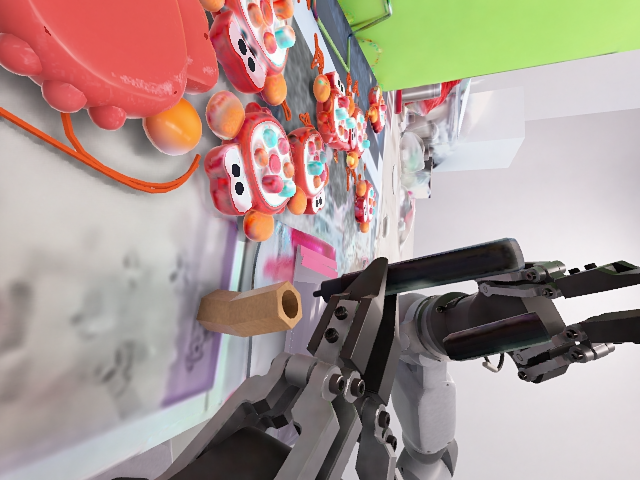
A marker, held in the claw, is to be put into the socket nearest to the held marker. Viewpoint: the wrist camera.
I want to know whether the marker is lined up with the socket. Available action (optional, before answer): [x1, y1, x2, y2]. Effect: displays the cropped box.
[220, 200, 410, 390]
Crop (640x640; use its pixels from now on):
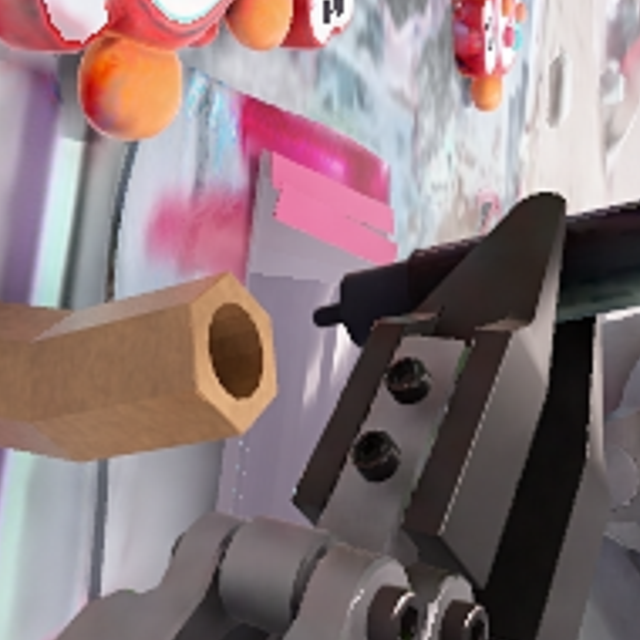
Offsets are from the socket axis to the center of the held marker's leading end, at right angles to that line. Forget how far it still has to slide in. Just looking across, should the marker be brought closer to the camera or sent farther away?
farther away
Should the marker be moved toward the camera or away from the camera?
away from the camera
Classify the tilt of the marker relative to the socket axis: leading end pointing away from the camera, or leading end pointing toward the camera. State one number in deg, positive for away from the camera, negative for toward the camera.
0
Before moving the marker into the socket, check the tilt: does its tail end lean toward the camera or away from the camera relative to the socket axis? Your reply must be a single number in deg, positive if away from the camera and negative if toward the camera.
0
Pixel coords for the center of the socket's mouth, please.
(236, 350)
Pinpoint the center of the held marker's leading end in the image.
(313, 319)
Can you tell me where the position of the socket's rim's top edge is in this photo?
(227, 301)
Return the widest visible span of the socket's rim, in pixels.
98 px
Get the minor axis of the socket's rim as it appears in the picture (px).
54 px
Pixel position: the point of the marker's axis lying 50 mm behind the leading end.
(602, 260)
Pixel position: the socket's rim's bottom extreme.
(246, 399)
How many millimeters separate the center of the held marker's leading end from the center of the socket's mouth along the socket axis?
23 mm
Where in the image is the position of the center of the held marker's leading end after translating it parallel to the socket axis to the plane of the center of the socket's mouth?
(202, 344)
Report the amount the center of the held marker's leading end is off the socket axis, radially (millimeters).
11 mm
